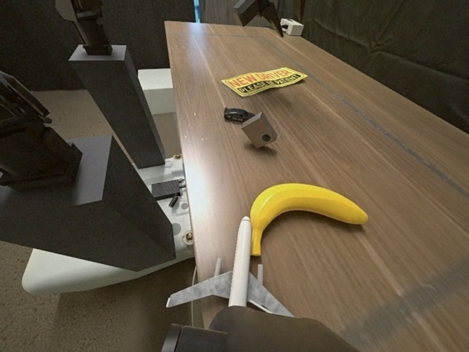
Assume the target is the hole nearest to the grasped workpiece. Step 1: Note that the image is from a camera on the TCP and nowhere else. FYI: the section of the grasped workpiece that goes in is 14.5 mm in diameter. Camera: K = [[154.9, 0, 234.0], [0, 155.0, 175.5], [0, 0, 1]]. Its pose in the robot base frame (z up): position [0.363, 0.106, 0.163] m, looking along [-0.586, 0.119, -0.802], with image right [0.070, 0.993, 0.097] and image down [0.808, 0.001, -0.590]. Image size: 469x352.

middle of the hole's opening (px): [266, 138]
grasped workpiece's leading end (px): [246, 216]
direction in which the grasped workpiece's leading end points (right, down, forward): [0.14, -0.82, 0.55]
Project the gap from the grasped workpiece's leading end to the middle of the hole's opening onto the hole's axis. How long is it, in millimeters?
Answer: Unclear at this size: probably 133 to 163 mm. A closer look would settle it.
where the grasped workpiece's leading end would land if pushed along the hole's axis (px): [268, 138]
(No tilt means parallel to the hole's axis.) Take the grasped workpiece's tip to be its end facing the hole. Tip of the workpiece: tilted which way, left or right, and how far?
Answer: 9.7° to the left
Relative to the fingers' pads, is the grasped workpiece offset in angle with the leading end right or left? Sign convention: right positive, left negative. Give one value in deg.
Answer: -0.8
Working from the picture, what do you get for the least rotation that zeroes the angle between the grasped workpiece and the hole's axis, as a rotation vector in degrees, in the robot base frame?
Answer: [-1, -3, -10]
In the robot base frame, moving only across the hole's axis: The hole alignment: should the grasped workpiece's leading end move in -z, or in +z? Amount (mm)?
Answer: 0 mm
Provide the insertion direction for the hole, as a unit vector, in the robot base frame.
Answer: [-0.93, 0.37, 0.00]
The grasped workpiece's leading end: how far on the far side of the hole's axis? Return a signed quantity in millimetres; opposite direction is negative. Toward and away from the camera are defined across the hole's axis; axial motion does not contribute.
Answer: 0
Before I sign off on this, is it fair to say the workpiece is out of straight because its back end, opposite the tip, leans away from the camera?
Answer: Yes
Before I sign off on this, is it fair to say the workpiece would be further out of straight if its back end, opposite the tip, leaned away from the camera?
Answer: Yes
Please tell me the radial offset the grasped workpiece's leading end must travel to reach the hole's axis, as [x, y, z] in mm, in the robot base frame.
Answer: [-1.5, -3.7, 0.0]
